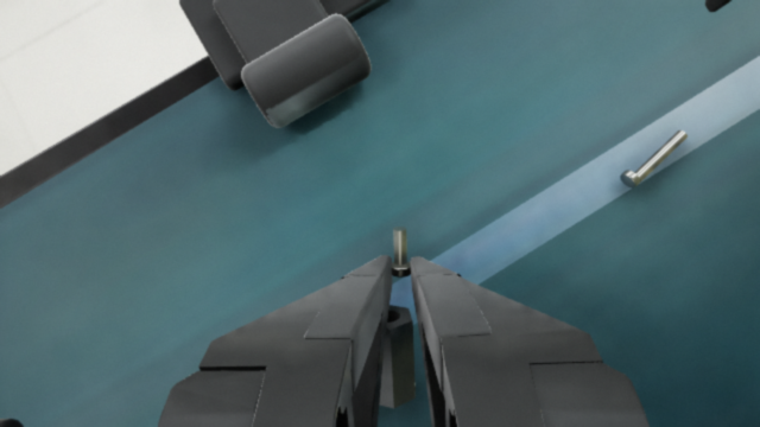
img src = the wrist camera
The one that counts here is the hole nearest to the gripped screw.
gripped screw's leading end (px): (401, 273)
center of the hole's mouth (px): (387, 316)
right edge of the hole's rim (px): (400, 315)
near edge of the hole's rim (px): (387, 322)
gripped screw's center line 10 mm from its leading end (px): (400, 243)
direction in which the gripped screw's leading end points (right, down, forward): [0.04, 0.95, 0.30]
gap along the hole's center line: 10 mm
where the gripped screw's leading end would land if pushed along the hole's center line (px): (402, 303)
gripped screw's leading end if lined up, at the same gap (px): (385, 285)

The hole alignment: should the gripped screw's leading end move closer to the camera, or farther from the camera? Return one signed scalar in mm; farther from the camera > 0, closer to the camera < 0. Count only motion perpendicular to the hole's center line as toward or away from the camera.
-8

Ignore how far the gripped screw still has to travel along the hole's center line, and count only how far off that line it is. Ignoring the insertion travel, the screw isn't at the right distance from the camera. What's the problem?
It's too far from the camera.
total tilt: 0.8°
